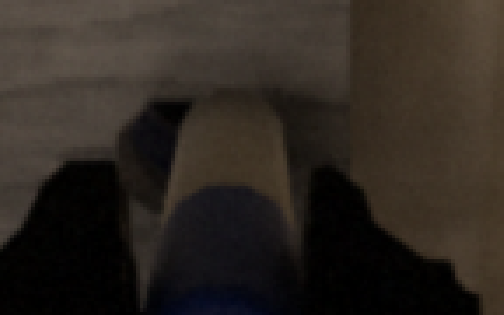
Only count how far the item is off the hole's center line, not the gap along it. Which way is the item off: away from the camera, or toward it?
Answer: toward
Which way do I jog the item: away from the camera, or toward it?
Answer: away
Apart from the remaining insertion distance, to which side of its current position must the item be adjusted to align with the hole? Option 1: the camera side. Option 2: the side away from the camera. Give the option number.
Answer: 2
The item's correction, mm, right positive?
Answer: -4.4 mm
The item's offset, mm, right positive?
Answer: 4.4 mm
